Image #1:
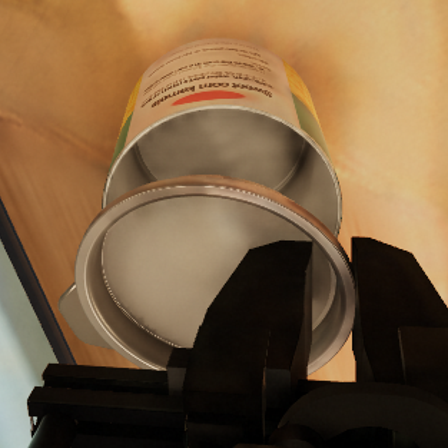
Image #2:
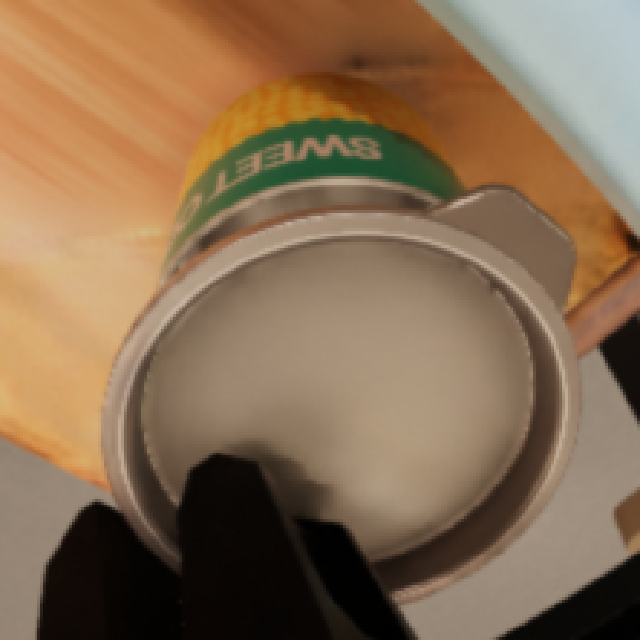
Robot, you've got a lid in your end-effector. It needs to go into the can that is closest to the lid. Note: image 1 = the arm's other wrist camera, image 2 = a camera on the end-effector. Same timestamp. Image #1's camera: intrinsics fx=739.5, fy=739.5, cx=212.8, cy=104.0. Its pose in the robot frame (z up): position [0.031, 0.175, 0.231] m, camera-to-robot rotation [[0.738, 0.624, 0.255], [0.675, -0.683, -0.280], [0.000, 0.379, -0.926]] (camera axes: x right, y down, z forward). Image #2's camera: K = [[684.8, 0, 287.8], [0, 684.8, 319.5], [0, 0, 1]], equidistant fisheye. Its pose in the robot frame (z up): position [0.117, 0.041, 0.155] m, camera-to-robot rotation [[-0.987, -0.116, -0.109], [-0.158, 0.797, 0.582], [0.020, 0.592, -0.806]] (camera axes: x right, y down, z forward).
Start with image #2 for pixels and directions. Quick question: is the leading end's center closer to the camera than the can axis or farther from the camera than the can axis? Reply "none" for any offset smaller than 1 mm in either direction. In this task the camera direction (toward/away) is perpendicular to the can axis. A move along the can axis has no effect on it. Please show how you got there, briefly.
Image #2: leading end at (341, 417), can at (336, 351)
Image #1: leading end at (217, 270), can at (222, 215)
Let g be the gap along the axis, d the offset away from image #2's camera, and s the offset to the right in image #2
s ≈ -0.4 mm
In image #2 it looks 9.0 mm out along the axis: 0.63 g + 0.77 d = 9.0
In image #1 it looks 12.3 mm out along the axis: 0.51 g - 0.77 d - 0.39 s = 12.3
Solving: g = 18.5 mm, d = -3.5 mm
So: closer
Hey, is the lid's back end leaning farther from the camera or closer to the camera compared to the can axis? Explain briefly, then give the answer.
Leading end at (341, 417)
10 mm back along its center line: (351, 460)
If it were straight, that would be at (347, 473)
The difference has a component of 10.4 px closer to the camera
At about 5.27 px/mm, that's 10.4 / 5.27 = 2.0 mm
Its back end leans asin(2.0 / 10) = 12° that way, so its leading end points farther from the camera
So: closer
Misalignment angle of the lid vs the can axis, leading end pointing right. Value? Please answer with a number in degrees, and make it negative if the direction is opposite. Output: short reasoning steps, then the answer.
Leading end at (341, 417)
10 mm back along its center line: (351, 460)
If it were straight, that would be at (347, 473)
The difference has a component of 5.1 px right
At about 8.09 px/mm, that's 5.1 / 8.09 = 0.6 mm
Its back end leans asin(0.6 / 10) = 3° that way, so its leading end points left
So: -3
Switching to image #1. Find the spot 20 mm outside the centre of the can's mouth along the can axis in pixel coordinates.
(223, 261)
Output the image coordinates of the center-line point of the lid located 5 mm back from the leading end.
(214, 285)
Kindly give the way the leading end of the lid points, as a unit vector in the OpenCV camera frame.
[0.14, -0.51, 0.85]
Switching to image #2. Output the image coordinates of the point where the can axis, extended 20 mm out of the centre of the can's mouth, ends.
(347, 442)
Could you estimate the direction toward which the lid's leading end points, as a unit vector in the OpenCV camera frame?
[-0.06, -0.42, 0.91]
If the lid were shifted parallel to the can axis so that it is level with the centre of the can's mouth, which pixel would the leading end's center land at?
(332, 333)
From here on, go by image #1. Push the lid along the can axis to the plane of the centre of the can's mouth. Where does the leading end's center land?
(217, 226)
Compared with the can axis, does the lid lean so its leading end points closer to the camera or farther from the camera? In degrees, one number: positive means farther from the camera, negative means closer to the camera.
-9
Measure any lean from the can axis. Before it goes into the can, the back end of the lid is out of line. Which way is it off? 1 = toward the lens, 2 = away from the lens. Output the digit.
2
